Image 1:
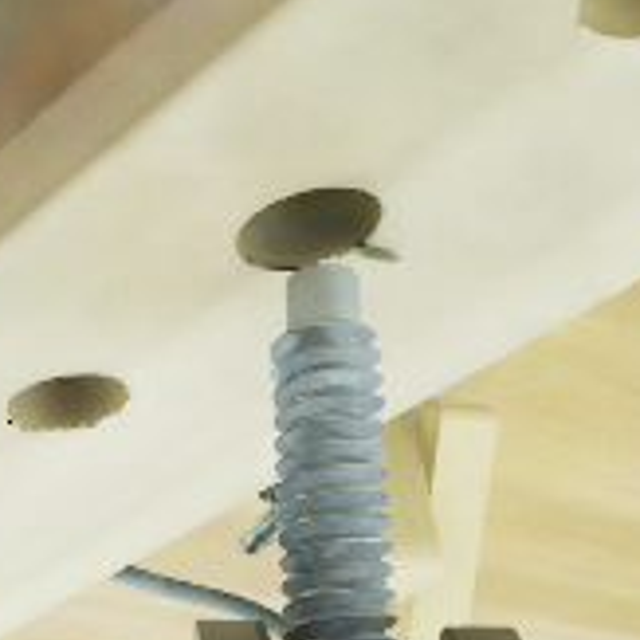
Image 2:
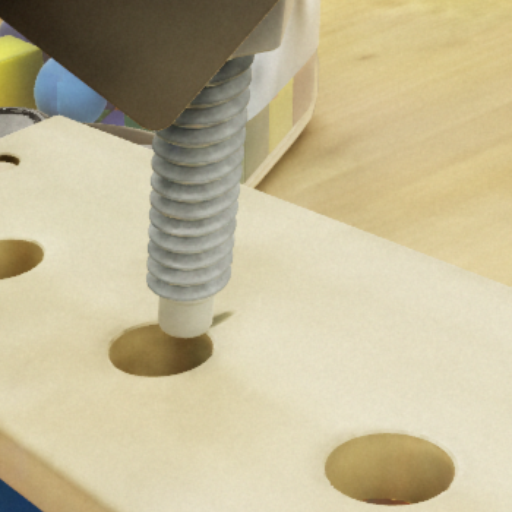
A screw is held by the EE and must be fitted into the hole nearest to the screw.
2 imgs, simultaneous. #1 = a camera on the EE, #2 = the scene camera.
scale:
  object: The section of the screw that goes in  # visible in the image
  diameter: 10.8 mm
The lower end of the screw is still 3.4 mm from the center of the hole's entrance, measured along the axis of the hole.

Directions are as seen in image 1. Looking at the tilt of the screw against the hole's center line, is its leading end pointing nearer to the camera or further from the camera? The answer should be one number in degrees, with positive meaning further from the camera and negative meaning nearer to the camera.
-5

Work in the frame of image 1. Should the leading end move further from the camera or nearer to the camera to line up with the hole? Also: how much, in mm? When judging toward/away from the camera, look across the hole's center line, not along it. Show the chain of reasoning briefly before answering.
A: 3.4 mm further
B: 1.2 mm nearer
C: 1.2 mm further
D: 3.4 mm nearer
Image 1: leading end at [321, 276], hole at [310, 230]
Image 2: leading end at [184, 323], hole at [160, 347]
Let g be the gap along the axis, d the offset away from image 1's camera, and s the offset to the right in image 1
s ≈ 0.1 mm
In image 1 it looks 4.7 mm out along the axis: 0.87 g + 0.5 d = 4.7
In image 2 it looks 3.4 mm across the axis (right is positive): 1.0 d - 0.01 s = 3.4
Solving: g = 3.4 mm, d = 3.4 mm
=> D

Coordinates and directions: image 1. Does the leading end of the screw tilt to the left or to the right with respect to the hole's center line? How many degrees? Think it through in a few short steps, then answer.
Leading end at [321, 276]
30 mm back along its center line: [337, 565]
If it were straight, that would be at [381, 551]
The difference has a component of 46.5 px to the left
At about 10.68 px/mm, that's 46.5 / 10.68 = 4.4 mm
Its tail end leans asin(4.4 / 30) = 8° that way, so its leading end points to the right
=> Right, 8°
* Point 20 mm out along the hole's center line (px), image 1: [349, 410]
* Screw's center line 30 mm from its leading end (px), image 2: [200, 116]
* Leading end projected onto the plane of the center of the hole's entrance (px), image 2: [185, 345]
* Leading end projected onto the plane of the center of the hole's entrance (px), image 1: [315, 246]
